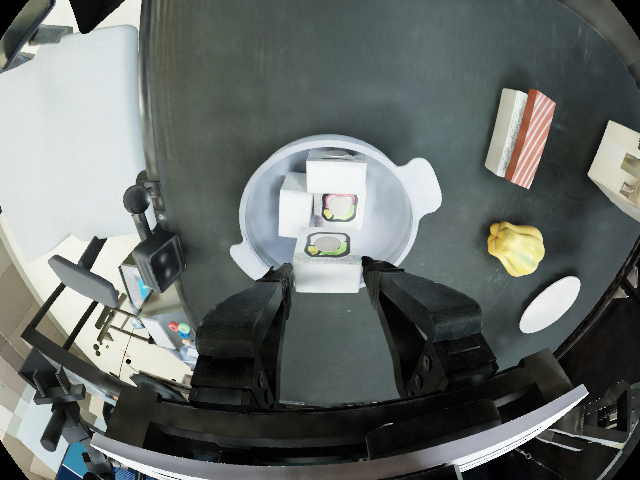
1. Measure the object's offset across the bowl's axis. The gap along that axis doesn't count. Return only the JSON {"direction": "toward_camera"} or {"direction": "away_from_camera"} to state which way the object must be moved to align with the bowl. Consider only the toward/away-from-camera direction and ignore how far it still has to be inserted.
{"direction": "toward_camera"}
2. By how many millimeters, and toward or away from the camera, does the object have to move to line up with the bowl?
8 mm toward the camera.
